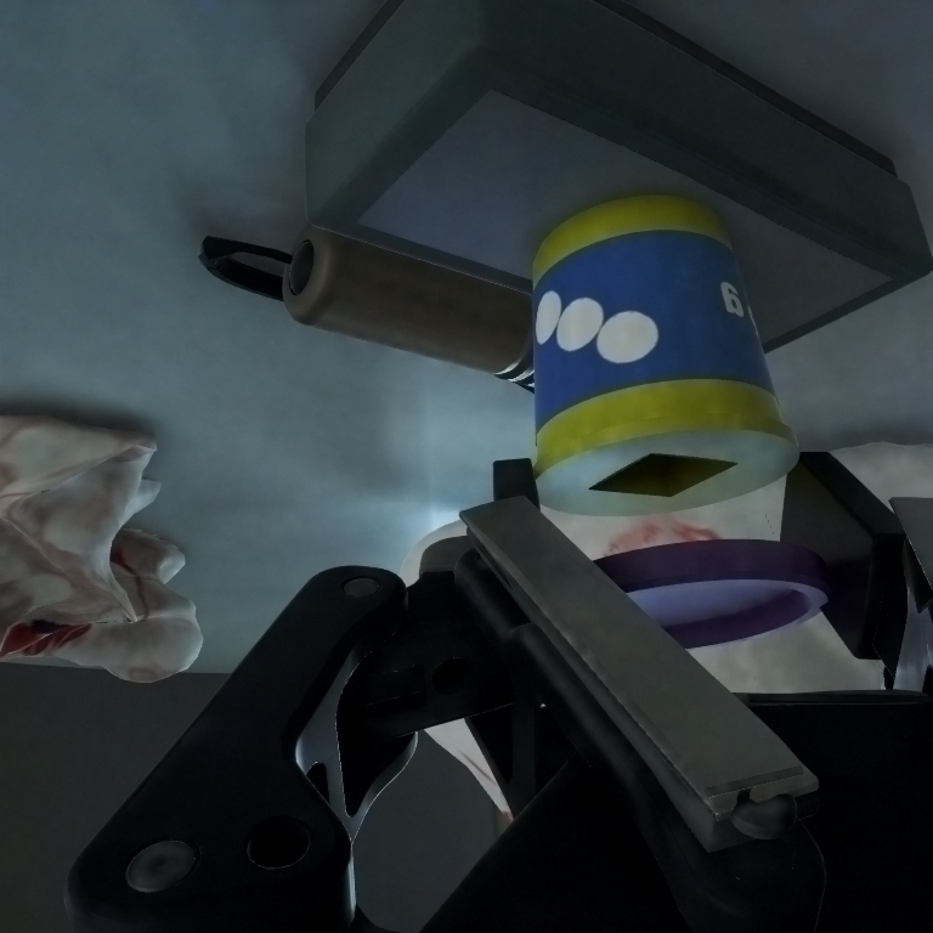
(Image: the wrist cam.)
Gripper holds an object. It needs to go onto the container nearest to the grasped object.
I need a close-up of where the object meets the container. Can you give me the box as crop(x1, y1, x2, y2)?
crop(410, 330, 850, 770)
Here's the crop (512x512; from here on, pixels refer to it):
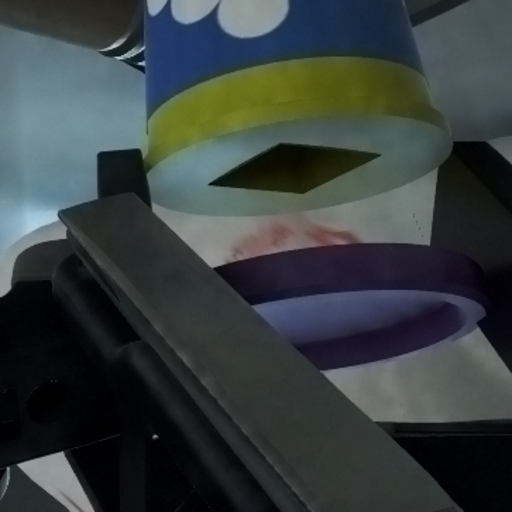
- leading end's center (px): (304, 301)
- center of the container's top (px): (293, 172)
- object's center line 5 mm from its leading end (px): (309, 333)

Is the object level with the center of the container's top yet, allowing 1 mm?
no
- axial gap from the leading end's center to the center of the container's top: 0.0201 m
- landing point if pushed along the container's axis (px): (286, 174)

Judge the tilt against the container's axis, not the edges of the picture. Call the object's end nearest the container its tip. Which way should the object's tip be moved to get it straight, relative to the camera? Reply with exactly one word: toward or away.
toward

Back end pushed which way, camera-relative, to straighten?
Away from the camera.

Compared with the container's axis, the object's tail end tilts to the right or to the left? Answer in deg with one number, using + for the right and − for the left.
1.2

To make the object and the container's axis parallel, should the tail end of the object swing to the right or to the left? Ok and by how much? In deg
left, 1.2°
